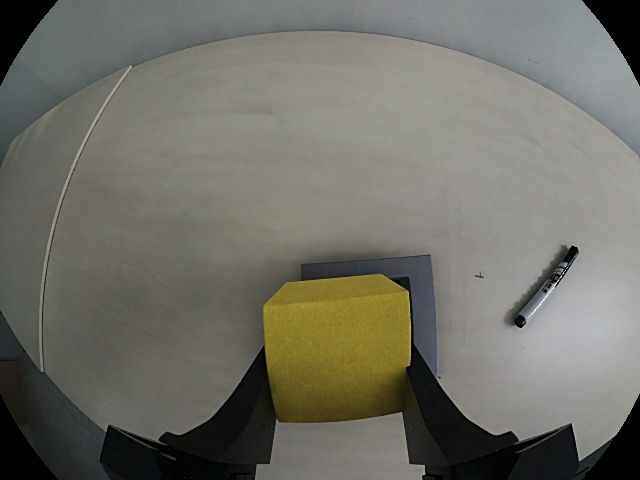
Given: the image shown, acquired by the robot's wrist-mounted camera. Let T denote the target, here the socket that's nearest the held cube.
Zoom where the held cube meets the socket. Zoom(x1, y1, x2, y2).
zoom(230, 230, 480, 480)
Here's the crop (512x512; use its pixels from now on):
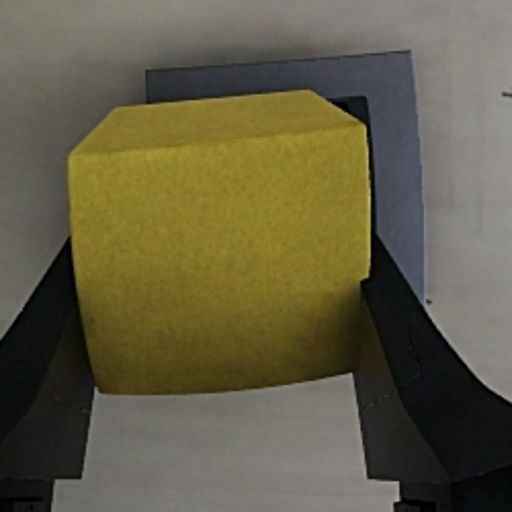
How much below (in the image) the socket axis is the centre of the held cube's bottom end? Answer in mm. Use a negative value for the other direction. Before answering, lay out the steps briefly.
Leading end at [219, 193], socket at [286, 192]
Gap along the axis ≈ 23.6 mm
Pushed straight in, it lands at [219, 186]
Its miss has a component of 7.6 px up in the image
Scale that way ≈ 2.73 px/mm
Offset = 7.6 / 2.73 = 2.8 mm
=> -2.8
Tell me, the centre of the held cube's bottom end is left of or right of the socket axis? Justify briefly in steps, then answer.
Leading end at [219, 193], socket at [286, 192]
Gap along the axis ≈ 23.6 mm
Pushed straight in, it lands at [219, 186]
Its miss has a component of 67.4 px left
Scale that way ≈ 2.78 px/mm
Offset = 67.4 / 2.78 = 24.2 mm
=> left
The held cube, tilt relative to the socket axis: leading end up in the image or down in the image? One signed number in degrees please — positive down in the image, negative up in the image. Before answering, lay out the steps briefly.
Leading end at [219, 193]
50 mm back along its center line: [224, 267]
If it were straight, that would be at [219, 218]
The difference has a component of 50.0 px down in the image
At about 4.41 px/mm, that's 50.0 / 4.41 = 11.3 mm
Its back end leans asin(11.3 / 50) = 13° that way, so its leading end points up in the image
=> -13
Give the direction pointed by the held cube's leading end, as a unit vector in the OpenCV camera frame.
[0.04, 0.01, 1.00]
